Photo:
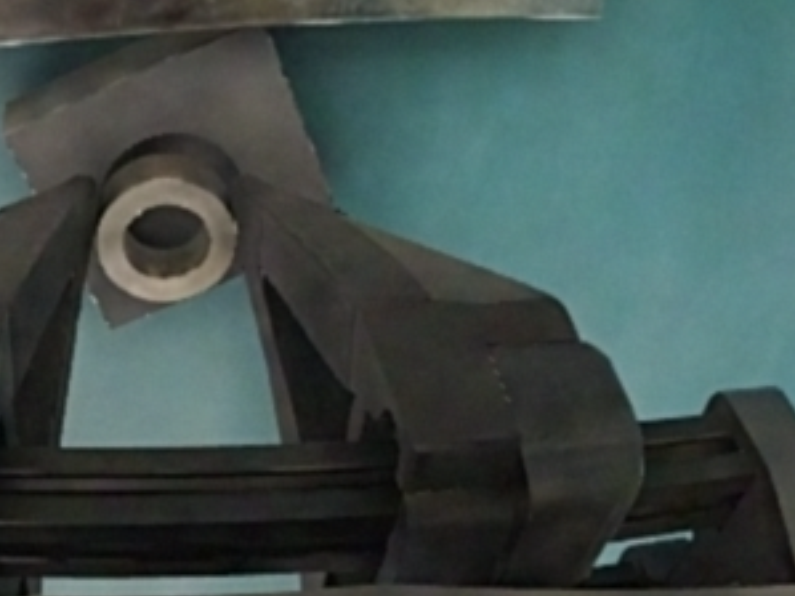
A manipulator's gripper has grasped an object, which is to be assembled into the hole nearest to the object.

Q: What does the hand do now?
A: Tilt the object's tail end 4.6 degrees right, pivoting on its leading end. Shift the object 2.1 mm right. Then guide it straight in.
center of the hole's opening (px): (172, 201)
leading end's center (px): (164, 214)
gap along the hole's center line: 5.6 mm
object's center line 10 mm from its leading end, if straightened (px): (170, 239)
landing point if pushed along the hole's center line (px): (160, 201)
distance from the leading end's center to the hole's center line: 2.2 mm
